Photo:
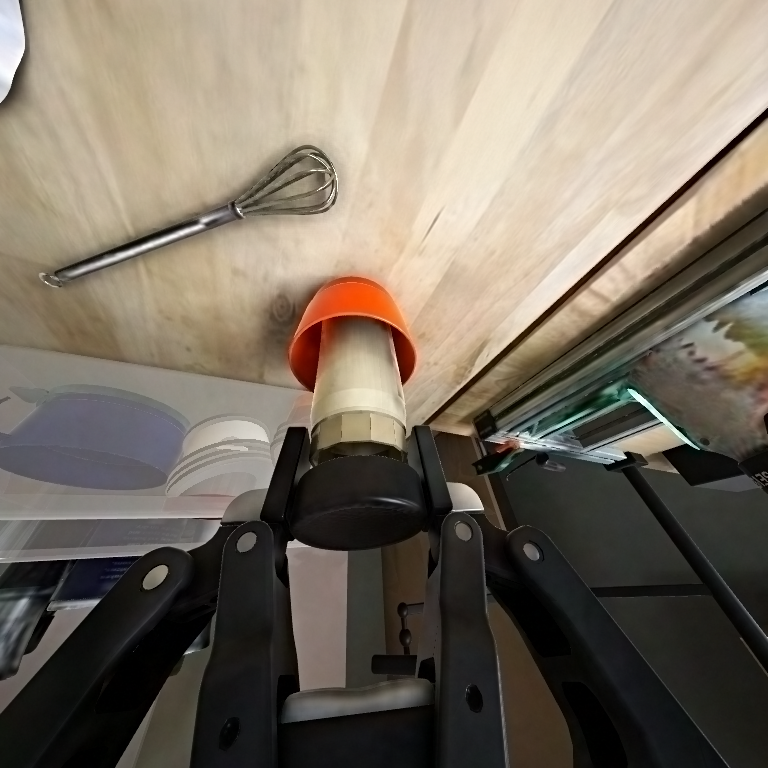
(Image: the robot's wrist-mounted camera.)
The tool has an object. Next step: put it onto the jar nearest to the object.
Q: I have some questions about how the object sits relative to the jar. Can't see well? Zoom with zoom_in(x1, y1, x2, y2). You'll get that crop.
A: zoom_in(270, 410, 440, 580)
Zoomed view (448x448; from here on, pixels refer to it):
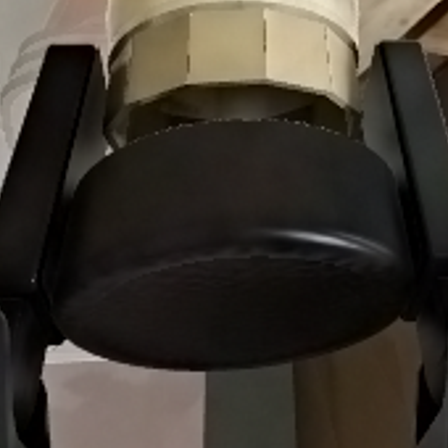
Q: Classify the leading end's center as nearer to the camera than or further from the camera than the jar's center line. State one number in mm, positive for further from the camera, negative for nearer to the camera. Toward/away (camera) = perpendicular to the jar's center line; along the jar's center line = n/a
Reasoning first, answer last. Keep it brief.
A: Leading end at [238, 205], jar at [236, 137]
Gap along the axis ≈ 11.4 mm
Pushed straight on, it lands at [237, 132]
Its miss has a component of 5.4 px nearer to the camera
Scale that way ≈ 2.29 px/mm
Offset = 5.4 / 2.29 = 2.4 mm
Answer: -2.4
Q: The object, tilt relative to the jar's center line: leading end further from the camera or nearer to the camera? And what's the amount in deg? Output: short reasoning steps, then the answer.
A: If it were straight, the object would be seen about 75° from end-on
It's seen about 65° from end-on
Its rear end leans 75 - 65 = 10° nearer to the camera, so its leading end points further from the camera
Answer: further, 10°
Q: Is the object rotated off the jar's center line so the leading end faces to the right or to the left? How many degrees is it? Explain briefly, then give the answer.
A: Leading end at [238, 205]
10 mm back along its center line: [238, 276]
If it were straight, that would be at [239, 279]
The difference has a component of 1.0 px to the left
At about 7.12 px/mm, that's 1.0 / 7.12 = 0.1 mm
Its rear end leans asin(0.1 / 10) = 1° that way, so its leading end points to the right
Answer: right, 1°
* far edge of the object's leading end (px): [238, 267]
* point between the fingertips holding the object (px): [238, 67]
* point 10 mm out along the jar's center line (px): [237, 200]
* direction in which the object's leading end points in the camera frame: [-0.07, -0.66, 0.75]
